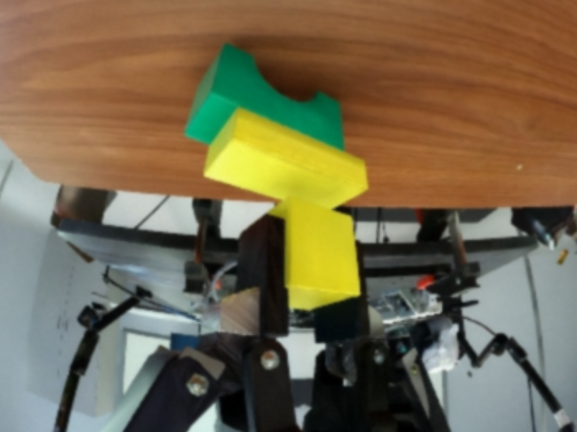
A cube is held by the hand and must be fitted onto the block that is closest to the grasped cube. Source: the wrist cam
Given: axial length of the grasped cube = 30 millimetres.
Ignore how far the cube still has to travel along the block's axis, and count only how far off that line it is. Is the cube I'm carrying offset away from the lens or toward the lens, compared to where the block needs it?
It's offset away from the lens.
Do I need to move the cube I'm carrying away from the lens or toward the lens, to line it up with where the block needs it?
I need to move it toward the lens.
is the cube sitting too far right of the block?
yes
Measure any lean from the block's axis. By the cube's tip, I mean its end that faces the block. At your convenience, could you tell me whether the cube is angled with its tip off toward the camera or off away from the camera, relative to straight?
Away
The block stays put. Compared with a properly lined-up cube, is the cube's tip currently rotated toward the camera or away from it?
The tip is rotated 5° away from the camera.
